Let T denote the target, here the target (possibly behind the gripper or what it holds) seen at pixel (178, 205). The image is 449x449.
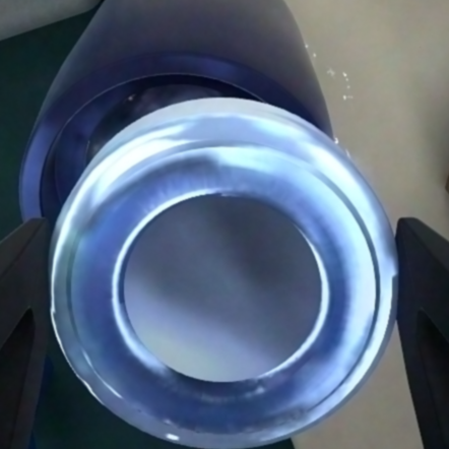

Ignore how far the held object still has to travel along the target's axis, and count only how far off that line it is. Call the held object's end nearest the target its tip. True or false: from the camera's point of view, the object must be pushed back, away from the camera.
True
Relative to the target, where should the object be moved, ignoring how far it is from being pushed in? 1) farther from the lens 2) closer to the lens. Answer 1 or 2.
1
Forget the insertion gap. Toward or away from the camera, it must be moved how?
Away from the camera
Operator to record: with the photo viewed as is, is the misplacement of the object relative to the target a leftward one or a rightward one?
Rightward
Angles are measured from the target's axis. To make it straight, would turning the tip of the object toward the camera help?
Yes
